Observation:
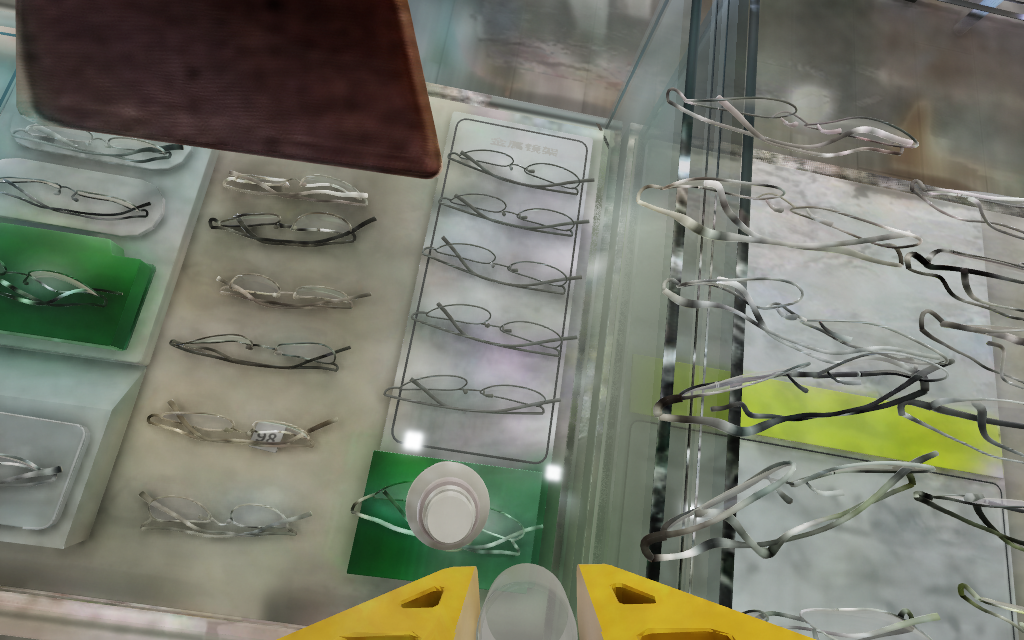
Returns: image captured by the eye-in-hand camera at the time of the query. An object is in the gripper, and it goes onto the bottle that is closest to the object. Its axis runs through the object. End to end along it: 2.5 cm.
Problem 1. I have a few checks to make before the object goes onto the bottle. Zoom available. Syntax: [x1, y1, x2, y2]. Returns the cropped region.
[370, 340, 670, 640]
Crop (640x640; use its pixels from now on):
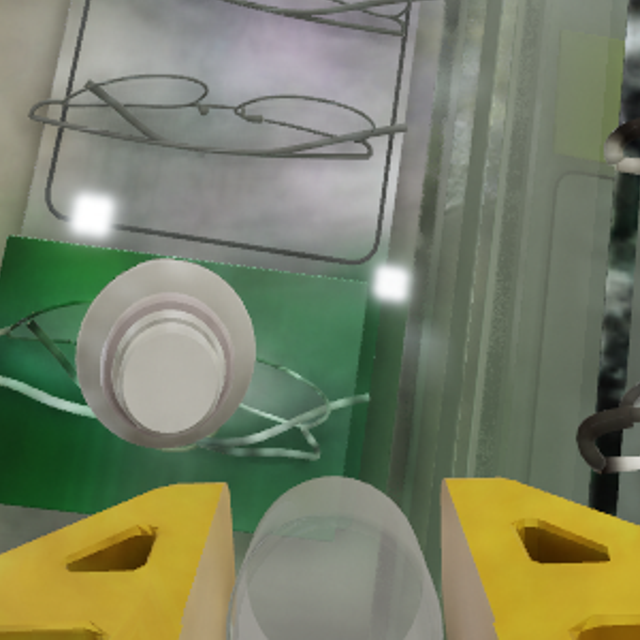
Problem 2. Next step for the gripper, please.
Swing the object's back end 8 deg to the right and 4 deg toward the bottom of the picture, pivoting on its leading end. Shift the object 16 mm to the left and 14 mm toward the top of the picture. Then push it straight on.
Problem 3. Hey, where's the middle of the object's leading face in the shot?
[334, 573]
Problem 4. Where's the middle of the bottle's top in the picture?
[169, 382]
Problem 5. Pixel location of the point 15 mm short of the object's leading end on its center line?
[334, 606]
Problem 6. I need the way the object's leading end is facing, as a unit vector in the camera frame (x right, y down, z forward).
[0.03, 0.33, 0.94]
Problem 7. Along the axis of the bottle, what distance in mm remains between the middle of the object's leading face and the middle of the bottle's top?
Can't tell exactly when looking along the axis: probably 30 to 46 mm. A look from the side would settle it.
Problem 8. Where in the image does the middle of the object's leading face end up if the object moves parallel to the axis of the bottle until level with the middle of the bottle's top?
[296, 501]
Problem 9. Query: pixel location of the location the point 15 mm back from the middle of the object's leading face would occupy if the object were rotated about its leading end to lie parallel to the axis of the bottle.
[360, 621]
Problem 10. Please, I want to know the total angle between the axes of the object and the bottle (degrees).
9
